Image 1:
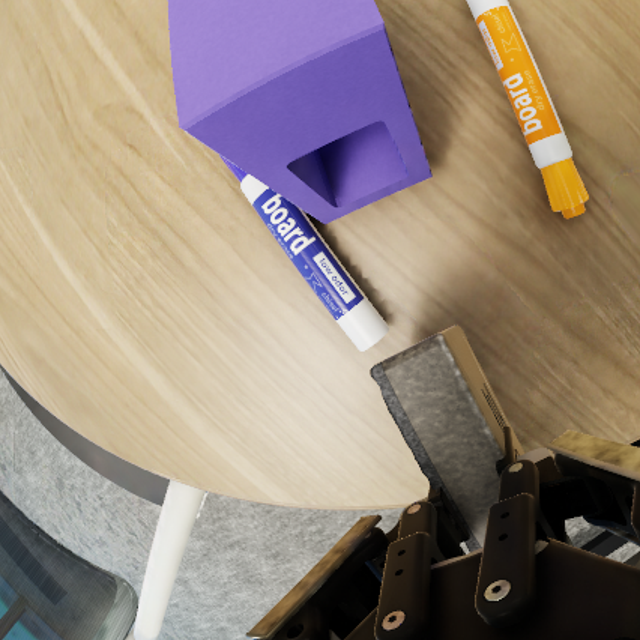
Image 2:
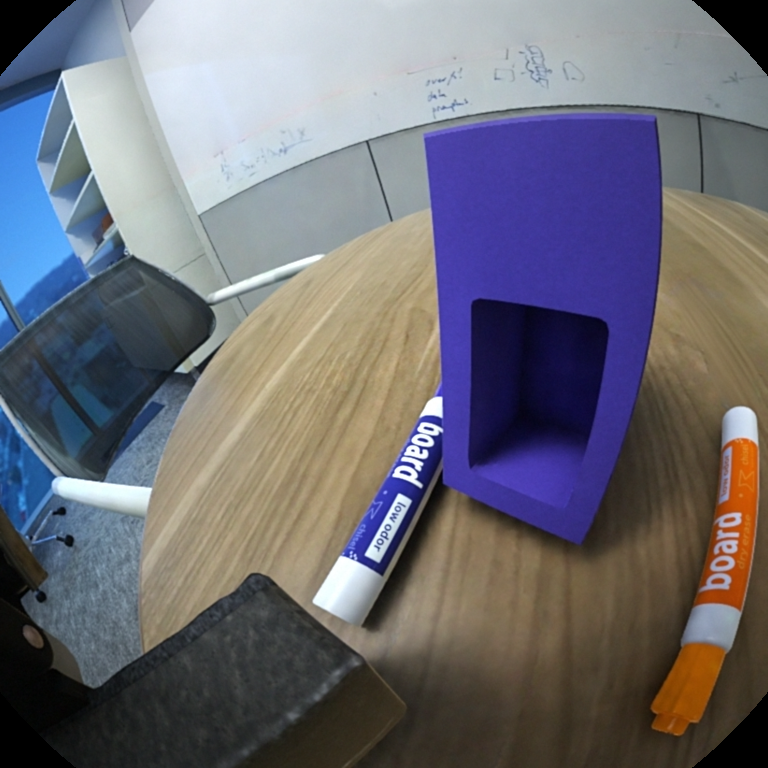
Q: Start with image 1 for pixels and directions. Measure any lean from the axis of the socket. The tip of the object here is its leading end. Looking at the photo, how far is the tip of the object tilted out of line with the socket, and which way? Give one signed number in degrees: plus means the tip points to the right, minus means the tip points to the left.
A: -3°
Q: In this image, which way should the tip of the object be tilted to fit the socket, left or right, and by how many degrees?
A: Right, 3 degrees
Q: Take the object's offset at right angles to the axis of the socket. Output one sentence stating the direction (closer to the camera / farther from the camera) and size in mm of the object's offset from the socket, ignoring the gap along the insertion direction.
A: The object is 35 mm farther from the camera.
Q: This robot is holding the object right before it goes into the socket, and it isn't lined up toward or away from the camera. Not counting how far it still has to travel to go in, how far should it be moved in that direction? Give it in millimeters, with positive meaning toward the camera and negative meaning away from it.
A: +35 mm
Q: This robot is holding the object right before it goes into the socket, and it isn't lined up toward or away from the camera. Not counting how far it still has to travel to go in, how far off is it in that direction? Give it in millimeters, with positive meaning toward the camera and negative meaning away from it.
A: -35 mm
